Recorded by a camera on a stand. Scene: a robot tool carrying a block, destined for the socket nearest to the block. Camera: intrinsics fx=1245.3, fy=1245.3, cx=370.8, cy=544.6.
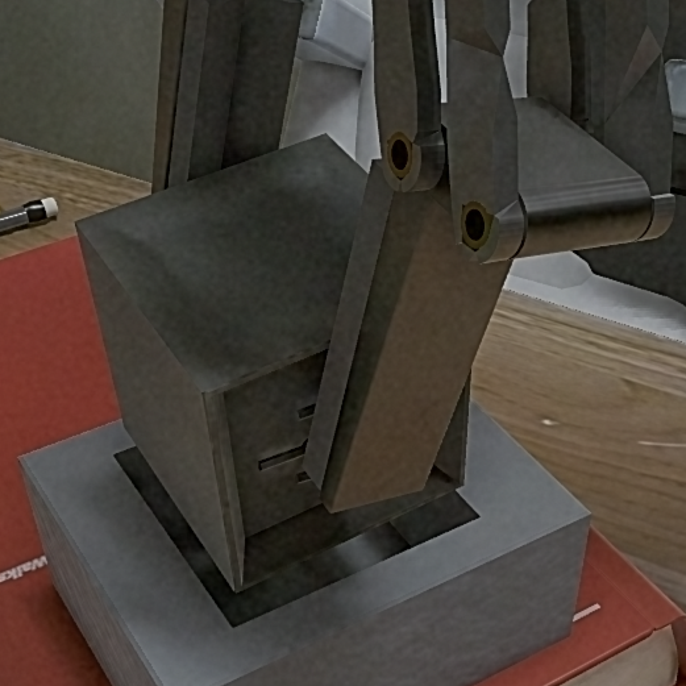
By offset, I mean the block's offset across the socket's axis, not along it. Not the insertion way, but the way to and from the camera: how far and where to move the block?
1.3 mm closer to the camera
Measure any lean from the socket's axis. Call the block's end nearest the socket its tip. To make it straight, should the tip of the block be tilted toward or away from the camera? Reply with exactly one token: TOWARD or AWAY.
TOWARD
